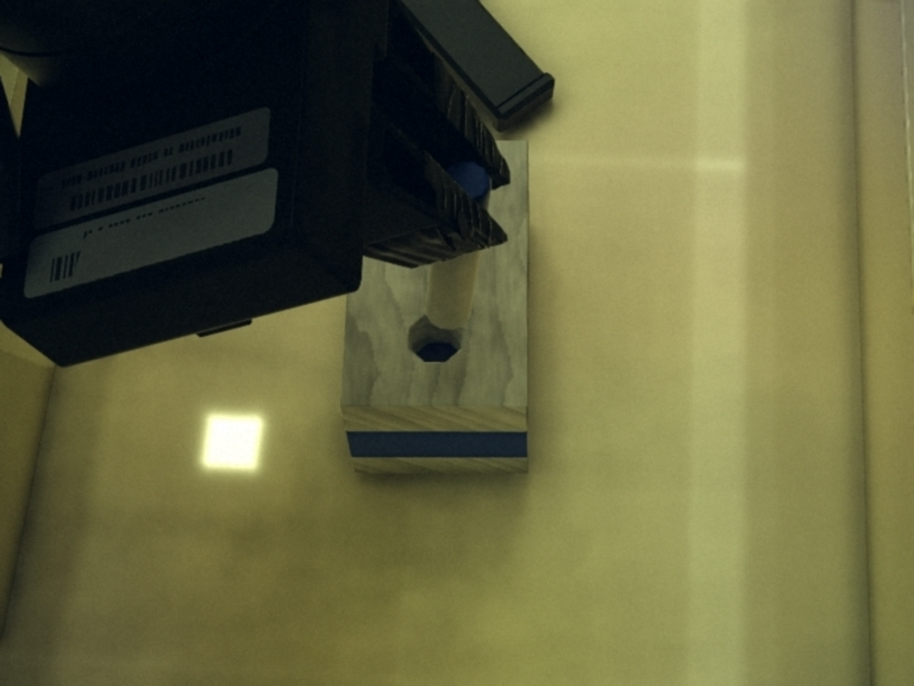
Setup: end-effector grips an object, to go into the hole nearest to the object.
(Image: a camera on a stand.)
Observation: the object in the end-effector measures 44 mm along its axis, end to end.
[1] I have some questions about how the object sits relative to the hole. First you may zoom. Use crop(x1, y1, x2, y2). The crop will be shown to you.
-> crop(390, 230, 540, 380)
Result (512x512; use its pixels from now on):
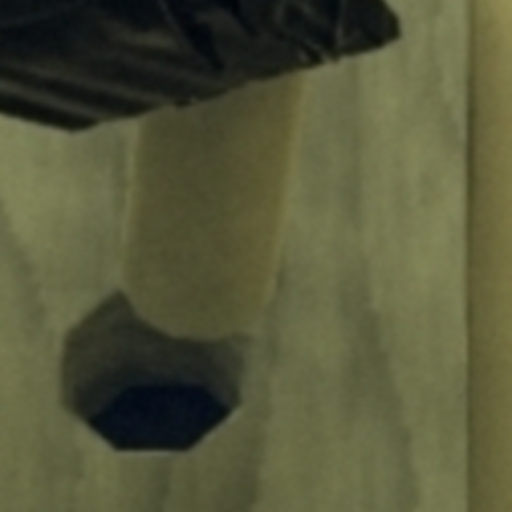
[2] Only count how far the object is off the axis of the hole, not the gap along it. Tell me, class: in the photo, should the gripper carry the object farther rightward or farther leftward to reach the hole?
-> It should carry it farther leftward.
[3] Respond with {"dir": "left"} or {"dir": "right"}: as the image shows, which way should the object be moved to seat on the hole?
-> {"dir": "left"}
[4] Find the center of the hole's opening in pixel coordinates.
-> (154, 369)
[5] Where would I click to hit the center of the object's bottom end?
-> (197, 275)
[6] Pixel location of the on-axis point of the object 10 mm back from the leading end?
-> (210, 181)
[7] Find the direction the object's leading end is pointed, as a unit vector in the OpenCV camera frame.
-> [-0.08, 0.50, 0.87]
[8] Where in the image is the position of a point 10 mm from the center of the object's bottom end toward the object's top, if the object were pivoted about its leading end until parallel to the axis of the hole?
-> (189, 184)
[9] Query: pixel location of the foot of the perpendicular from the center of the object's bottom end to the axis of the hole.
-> (145, 277)
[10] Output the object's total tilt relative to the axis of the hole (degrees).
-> 6.7 degrees
